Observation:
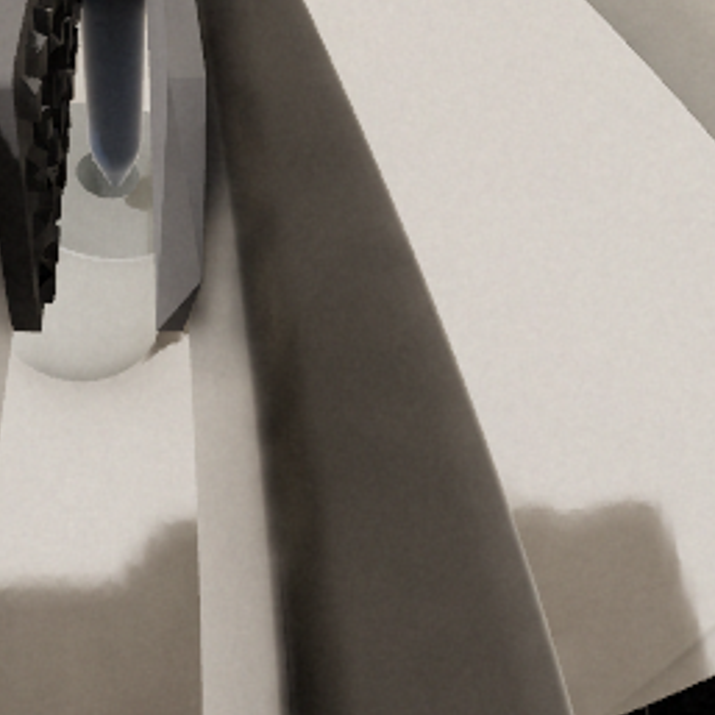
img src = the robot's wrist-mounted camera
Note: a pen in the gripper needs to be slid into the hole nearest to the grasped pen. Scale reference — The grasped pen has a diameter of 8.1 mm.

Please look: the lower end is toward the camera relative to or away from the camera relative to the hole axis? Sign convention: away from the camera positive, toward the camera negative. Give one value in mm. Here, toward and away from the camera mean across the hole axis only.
-8.3
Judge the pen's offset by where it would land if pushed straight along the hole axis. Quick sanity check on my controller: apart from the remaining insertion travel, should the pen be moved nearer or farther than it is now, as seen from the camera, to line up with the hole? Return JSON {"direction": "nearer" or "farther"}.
{"direction": "farther"}
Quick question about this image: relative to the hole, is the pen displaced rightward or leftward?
It's displaced rightward.
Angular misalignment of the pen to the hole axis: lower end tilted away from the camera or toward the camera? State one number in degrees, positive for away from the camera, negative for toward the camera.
+10
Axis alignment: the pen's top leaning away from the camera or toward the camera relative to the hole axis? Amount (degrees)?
10° toward
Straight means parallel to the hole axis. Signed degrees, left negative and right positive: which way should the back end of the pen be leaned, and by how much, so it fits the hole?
+7°
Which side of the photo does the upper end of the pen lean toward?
The left.
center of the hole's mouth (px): (107, 173)
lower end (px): (115, 185)
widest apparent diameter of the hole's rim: 64 px
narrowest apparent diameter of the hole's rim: 48 px
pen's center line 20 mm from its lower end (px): (114, 115)
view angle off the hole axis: 41°
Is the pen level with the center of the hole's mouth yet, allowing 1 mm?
no
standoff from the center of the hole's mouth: 7.3 mm
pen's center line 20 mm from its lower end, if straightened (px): (135, 100)
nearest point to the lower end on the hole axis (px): (113, 147)
